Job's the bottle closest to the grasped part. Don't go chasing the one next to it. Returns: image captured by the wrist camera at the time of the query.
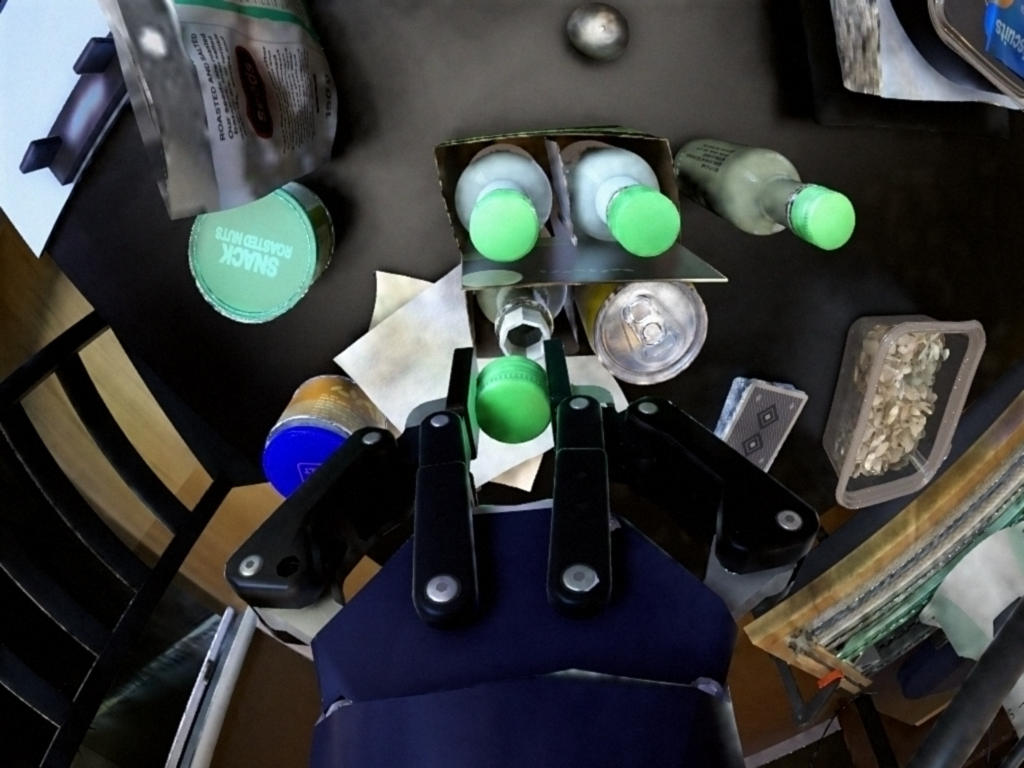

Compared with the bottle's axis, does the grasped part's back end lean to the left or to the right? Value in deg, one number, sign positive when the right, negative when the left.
0
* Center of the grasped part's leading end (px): x=513, y=386
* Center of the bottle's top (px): x=525, y=342
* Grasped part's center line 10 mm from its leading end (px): x=513, y=402
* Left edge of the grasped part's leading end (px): x=475, y=388
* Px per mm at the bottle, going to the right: 2.5
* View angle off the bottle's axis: 25°
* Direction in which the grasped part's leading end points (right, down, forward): [-0.01, -0.50, 0.87]
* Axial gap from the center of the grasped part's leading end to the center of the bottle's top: 35.0 mm
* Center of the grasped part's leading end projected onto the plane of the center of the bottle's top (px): x=512, y=343
